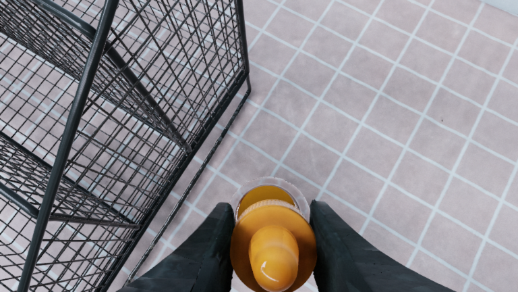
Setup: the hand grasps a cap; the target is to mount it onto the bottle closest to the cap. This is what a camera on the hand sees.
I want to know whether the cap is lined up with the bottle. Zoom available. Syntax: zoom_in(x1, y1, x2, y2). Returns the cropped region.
zoom_in(210, 122, 380, 292)
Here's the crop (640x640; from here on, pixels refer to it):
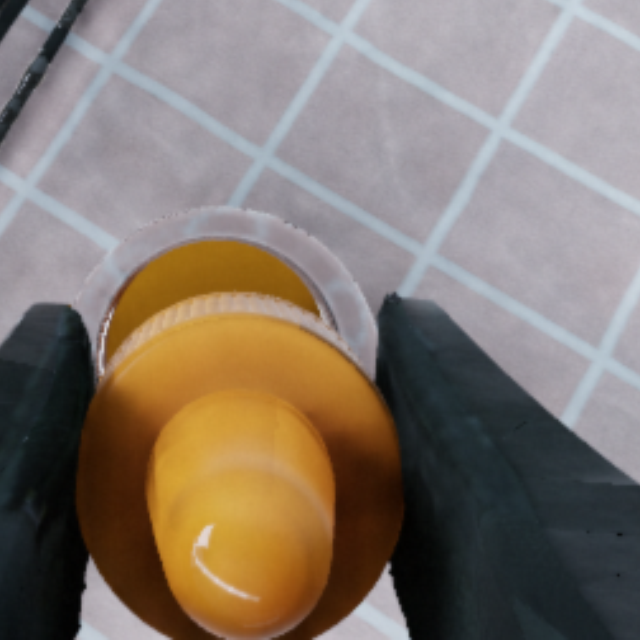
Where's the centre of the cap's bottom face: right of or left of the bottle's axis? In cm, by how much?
Right, 0.20 cm
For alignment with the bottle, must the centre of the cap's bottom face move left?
Yes
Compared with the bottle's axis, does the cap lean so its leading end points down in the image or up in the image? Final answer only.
Up
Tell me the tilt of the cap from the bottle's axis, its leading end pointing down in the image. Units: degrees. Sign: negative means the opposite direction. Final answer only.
-8
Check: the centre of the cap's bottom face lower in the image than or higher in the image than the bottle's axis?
Lower
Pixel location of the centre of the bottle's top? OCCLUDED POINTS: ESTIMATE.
(216, 351)
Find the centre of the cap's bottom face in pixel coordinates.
(235, 443)
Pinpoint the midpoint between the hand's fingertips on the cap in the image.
(233, 375)
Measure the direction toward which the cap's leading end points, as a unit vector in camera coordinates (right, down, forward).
[0.03, 0.13, 0.99]
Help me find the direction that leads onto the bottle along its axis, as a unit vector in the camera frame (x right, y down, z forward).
[0.04, 0.27, 0.96]
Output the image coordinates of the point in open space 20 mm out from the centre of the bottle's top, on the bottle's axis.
(214, 341)
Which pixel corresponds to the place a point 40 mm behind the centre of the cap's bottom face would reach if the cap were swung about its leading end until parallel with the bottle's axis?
(238, 461)
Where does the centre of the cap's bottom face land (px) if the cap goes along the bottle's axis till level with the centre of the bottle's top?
(235, 441)
